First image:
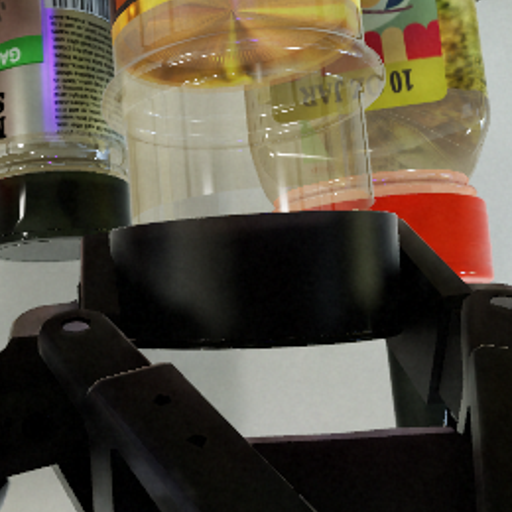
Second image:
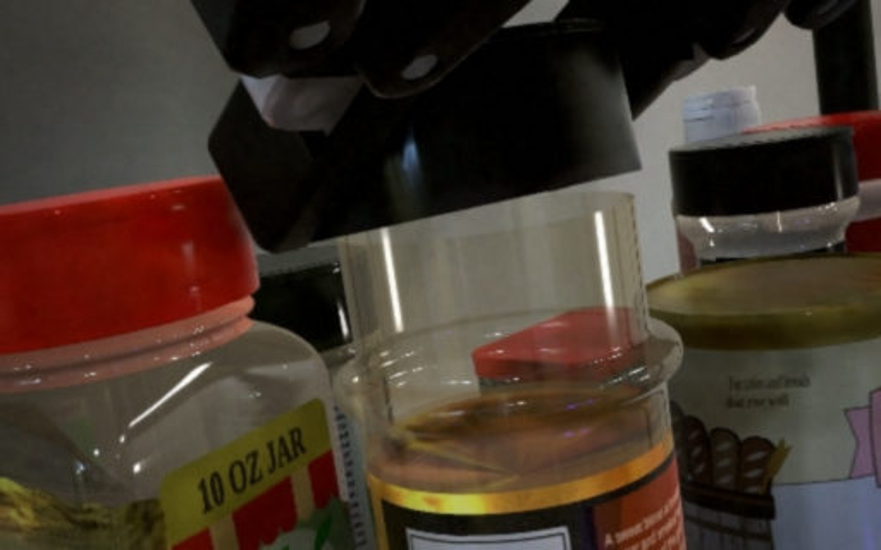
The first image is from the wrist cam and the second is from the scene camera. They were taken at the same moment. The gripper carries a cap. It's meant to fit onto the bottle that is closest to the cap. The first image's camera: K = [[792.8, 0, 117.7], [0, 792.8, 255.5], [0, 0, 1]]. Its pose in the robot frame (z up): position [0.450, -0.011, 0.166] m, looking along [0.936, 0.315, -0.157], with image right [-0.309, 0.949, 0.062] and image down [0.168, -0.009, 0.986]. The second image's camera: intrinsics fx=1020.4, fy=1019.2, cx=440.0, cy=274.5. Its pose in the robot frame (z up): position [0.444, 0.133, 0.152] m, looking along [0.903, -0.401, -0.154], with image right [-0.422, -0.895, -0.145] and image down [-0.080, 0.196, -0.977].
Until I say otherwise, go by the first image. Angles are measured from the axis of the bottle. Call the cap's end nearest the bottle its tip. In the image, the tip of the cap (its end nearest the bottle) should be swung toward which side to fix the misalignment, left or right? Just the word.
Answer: left
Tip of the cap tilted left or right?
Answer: Right
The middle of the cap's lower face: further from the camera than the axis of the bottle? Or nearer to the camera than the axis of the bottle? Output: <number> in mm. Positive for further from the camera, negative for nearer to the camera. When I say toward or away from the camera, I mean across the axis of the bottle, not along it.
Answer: 3.4
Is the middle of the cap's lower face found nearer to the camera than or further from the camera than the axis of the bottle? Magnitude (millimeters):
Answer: Further, 3.4 mm
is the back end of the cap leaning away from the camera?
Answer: yes
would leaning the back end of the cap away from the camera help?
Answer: no
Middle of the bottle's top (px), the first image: (241, 114)
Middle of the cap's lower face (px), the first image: (248, 224)
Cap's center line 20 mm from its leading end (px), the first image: (254, 325)
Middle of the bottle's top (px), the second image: (501, 343)
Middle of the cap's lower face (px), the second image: (466, 209)
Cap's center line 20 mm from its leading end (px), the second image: (439, 83)
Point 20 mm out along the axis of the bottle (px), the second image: (484, 218)
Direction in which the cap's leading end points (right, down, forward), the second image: [0.22, 0.97, 0.06]
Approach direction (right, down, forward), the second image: [0.15, 0.98, 0.15]
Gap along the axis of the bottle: 21.7 mm
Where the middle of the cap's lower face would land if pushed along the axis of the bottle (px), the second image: (485, 342)
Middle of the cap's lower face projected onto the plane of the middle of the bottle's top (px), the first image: (239, 120)
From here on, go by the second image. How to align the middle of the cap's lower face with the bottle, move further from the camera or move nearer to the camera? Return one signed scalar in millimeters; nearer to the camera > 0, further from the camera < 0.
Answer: 2.3
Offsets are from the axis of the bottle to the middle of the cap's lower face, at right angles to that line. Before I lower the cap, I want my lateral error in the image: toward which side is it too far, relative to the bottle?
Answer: The left.
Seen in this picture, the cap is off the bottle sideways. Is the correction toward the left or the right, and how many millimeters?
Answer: Toward the right, 2.5 mm
